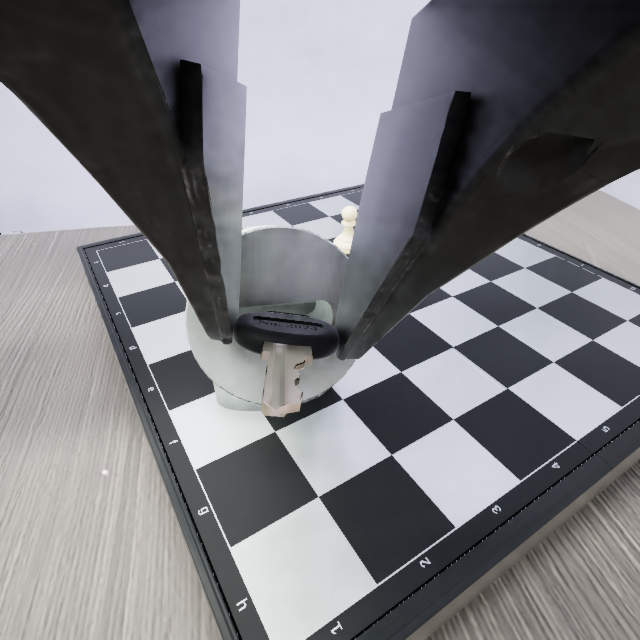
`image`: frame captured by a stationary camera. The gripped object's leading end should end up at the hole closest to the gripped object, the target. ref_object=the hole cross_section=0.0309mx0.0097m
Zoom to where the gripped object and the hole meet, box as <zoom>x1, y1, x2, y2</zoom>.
<zoom>180, 220, 430, 470</zoom>
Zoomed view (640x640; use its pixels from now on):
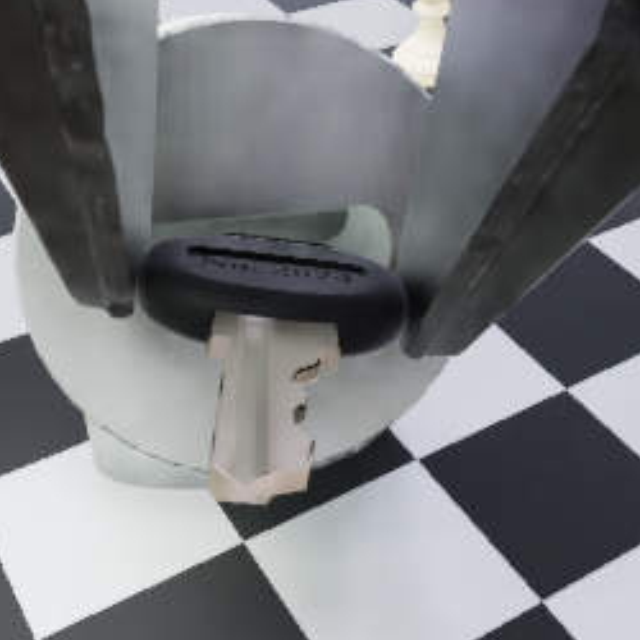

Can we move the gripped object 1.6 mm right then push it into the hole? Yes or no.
No. That move goes the wrong way. Swing the gripped object's tail end 7° right, pivoting on its leading end. Twist it 11° counterclockwise, as seen from its tail end. Shift the gripped object 1.6 mm left. Then push it straight in.

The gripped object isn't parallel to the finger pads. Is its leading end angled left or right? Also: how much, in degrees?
1° right

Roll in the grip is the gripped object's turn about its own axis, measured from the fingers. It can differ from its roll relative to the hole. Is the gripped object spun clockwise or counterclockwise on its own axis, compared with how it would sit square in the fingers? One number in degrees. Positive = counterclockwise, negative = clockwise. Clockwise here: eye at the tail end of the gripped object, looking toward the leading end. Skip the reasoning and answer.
-1
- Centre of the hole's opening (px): [258, 256]
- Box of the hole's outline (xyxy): [120, 204, 390, 308]
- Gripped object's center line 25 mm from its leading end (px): [273, 318]
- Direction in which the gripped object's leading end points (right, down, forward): [-0.07, -0.20, 0.98]

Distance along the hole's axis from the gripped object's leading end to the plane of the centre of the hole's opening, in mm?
Can't tell exactly from nearly end-on: about 0 to 13 mm. A look from the side would settle it.
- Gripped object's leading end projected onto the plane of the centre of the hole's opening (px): [272, 258]
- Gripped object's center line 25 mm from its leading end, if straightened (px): [308, 321]
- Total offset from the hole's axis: 1.6 mm
